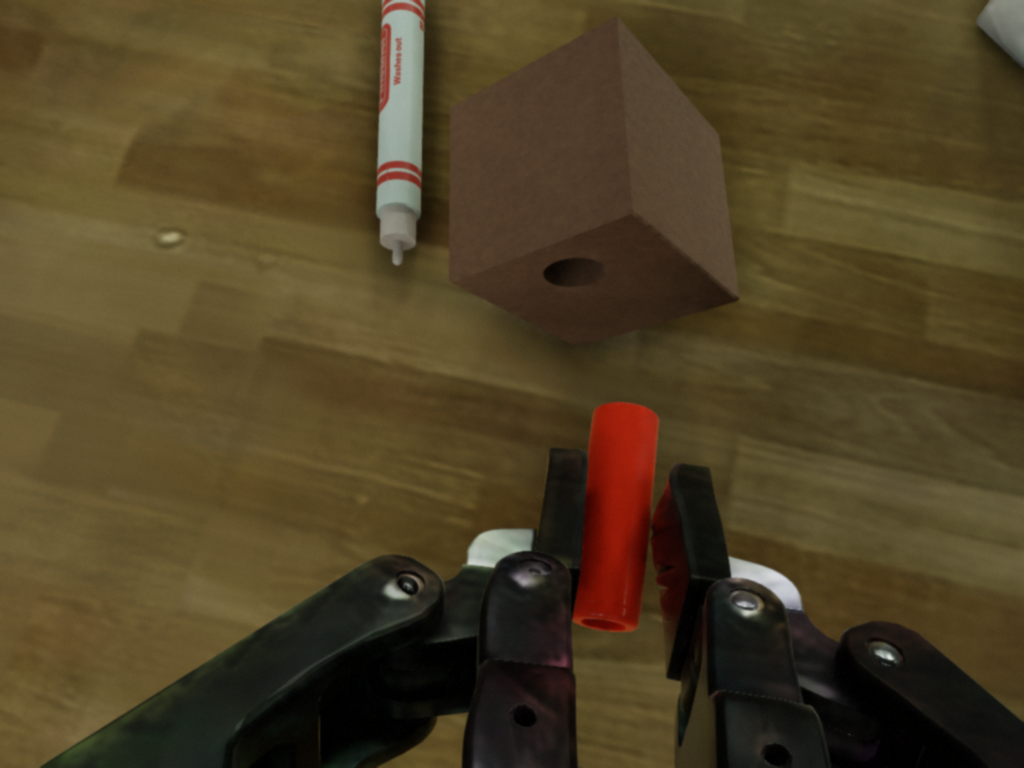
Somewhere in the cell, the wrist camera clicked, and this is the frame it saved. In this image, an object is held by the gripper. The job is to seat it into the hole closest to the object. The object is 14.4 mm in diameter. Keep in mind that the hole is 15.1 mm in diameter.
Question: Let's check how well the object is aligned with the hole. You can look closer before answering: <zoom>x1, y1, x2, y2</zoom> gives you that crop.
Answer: <zoom>230, 70, 860, 700</zoom>
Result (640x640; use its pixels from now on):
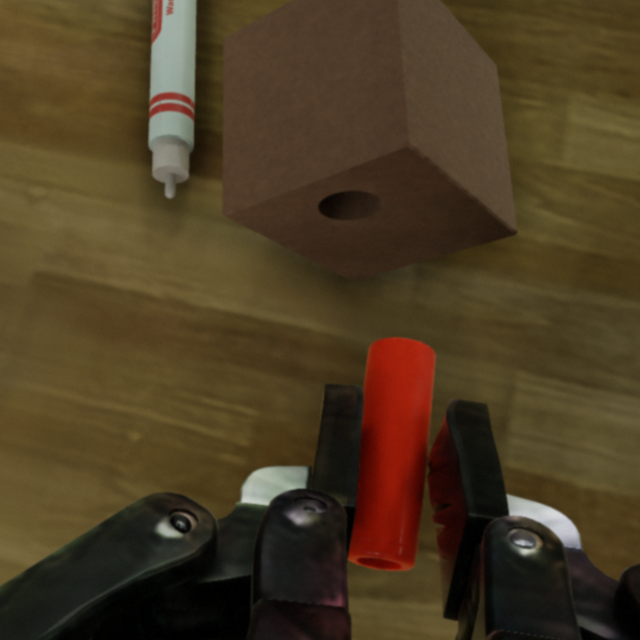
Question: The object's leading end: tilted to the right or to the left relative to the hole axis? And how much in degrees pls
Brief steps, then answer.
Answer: Leading end at [402, 352]
30 mm back along its center line: [387, 487]
If it were straight, that would be at [411, 493]
The difference has a component of 24.4 px to the left
At about 5.01 px/mm, that's 24.4 / 5.01 = 4.9 mm
Its rear end leans asin(4.9 / 30) = 9° that way, so its leading end points to the right
Final answer: right, 9 deg
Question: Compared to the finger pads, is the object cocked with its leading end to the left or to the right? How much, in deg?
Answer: right, 1 deg
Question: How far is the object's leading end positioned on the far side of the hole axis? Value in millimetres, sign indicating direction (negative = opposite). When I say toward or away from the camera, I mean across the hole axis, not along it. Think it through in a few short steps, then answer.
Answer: Leading end at [402, 352], hole at [350, 206]
Gap along the axis ≈ 37.3 mm
Pushed straight in, it lands at [391, 197]
Its miss has a component of 5.6 px nearer to the camera
Scale that way ≈ 1.96 px/mm
Offset = 5.6 / 1.96 = 2.9 mm
Final answer: -2.9
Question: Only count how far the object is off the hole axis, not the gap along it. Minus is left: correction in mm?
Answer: -9.6 mm
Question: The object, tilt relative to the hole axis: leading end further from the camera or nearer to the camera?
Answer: further
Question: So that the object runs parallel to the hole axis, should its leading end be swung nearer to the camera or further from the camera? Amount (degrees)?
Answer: nearer, 10 deg
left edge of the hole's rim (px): [318, 208]
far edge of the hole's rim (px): [351, 220]
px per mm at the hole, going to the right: 4.3
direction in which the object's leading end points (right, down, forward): [0.16, -0.88, 0.45]
